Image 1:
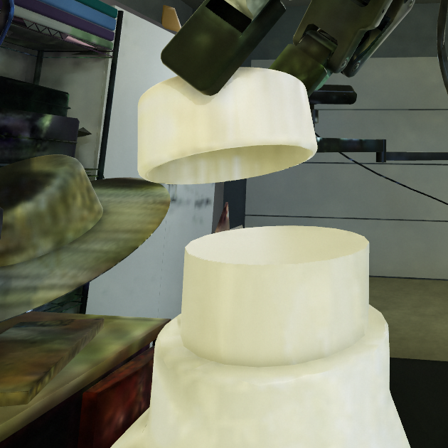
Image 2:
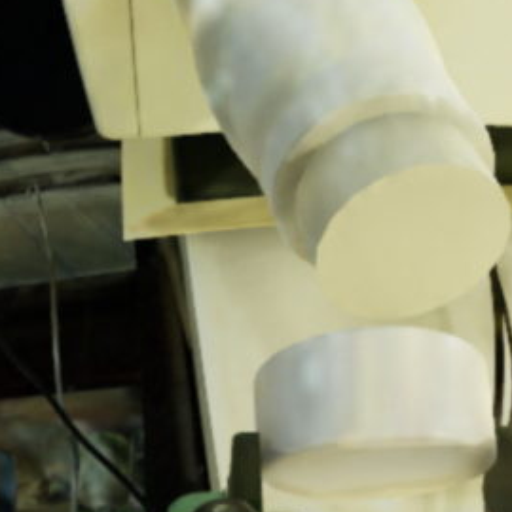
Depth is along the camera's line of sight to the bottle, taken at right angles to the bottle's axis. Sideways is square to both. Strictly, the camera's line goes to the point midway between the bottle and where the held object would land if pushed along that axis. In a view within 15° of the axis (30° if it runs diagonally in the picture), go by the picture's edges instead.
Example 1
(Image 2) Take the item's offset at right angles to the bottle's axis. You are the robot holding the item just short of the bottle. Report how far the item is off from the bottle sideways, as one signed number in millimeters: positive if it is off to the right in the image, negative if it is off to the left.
-24.6 mm
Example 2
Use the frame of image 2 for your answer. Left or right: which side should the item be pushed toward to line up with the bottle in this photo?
right
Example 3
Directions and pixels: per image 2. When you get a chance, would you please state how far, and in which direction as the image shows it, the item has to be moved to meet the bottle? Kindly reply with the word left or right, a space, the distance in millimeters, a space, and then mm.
right 24.6 mm
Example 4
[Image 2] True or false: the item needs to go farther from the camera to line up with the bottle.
False
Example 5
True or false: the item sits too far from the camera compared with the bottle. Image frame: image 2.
True
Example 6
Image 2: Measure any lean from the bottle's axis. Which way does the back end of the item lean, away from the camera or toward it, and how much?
Away from the camera, 8.4 degrees.
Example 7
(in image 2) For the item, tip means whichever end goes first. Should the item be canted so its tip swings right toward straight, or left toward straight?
Left
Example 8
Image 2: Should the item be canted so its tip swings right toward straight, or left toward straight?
Left
